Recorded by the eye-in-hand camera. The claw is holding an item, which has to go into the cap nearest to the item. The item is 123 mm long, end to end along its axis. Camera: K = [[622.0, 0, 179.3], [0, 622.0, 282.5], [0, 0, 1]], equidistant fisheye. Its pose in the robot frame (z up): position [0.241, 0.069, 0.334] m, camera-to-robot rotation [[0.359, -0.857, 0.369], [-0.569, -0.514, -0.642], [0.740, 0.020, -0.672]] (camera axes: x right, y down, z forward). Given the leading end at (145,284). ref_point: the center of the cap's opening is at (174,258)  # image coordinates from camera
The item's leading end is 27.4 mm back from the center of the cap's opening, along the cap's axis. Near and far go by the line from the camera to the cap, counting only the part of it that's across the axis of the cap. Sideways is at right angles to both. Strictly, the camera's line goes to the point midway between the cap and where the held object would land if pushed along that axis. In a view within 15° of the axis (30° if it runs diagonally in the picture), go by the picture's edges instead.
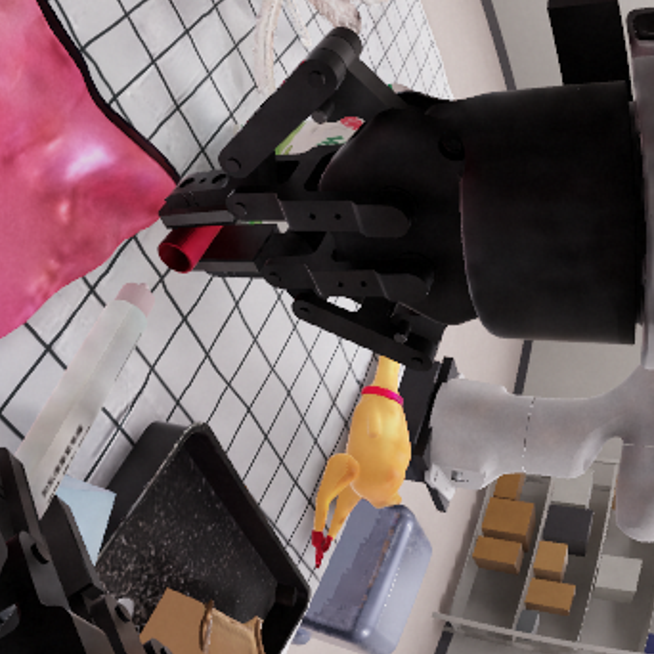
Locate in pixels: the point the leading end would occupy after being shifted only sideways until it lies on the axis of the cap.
(136,307)
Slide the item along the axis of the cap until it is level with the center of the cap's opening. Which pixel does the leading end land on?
(185,233)
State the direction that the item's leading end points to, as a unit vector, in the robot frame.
[0.94, -0.27, -0.18]
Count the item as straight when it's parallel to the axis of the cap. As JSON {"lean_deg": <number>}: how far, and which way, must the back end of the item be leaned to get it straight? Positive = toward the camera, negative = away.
{"lean_deg": -9}
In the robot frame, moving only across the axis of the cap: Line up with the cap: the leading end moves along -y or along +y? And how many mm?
11.6 mm -y
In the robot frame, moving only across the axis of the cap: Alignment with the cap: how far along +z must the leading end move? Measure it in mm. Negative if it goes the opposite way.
-12.7
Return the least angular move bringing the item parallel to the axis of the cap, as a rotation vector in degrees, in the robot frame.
[-3, -10, 0]
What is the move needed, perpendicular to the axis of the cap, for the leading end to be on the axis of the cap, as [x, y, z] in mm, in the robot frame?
[-3.4, -11.6, -12.7]
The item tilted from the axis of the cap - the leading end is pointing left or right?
Left
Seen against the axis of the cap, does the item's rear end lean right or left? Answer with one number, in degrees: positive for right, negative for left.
6
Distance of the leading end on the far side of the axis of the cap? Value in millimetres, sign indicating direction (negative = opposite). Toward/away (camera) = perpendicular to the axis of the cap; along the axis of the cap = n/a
-17.3
